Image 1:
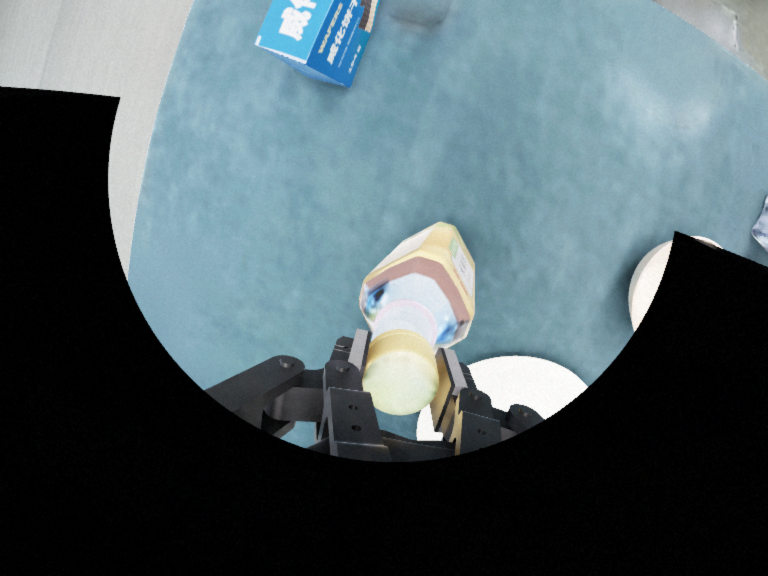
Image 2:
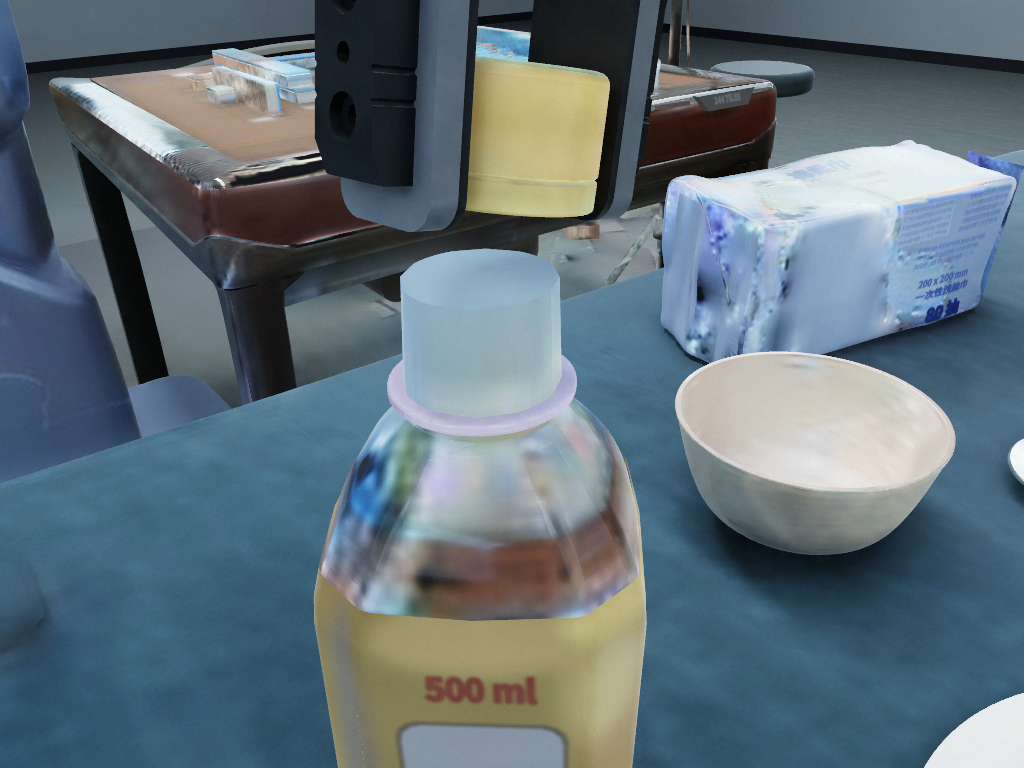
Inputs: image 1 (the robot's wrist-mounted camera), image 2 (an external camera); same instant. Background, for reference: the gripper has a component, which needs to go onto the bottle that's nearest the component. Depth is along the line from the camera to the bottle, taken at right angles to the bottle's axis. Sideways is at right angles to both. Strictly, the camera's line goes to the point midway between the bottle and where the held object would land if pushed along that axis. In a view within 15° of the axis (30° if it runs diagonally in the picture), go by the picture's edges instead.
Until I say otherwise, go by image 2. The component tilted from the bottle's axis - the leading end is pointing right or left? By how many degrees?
8 degrees left

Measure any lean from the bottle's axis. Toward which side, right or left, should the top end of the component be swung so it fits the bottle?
left

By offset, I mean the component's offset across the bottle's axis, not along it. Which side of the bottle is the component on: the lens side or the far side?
the far side

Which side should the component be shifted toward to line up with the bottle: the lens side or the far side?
the lens side

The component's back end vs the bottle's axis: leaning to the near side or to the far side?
far side

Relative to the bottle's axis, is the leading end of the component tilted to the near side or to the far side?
near side

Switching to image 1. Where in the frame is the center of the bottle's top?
(398, 346)

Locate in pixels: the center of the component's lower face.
(399, 361)

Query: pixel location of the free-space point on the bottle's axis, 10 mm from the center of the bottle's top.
(393, 355)

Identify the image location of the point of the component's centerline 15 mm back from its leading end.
(400, 377)

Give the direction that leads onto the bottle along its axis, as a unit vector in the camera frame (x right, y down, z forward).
[0.23, -0.27, 0.94]

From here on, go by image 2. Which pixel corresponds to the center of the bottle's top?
(479, 276)

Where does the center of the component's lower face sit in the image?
(495, 200)

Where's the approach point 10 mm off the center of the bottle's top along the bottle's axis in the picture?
(476, 219)

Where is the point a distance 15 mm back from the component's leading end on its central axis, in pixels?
(504, 103)

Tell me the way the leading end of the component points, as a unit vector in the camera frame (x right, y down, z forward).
[-0.10, 0.94, 0.33]

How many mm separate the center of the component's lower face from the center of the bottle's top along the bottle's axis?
12 mm

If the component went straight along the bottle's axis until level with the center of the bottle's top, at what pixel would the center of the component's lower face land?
(497, 272)

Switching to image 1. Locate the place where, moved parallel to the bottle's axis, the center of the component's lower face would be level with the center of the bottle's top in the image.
(404, 349)
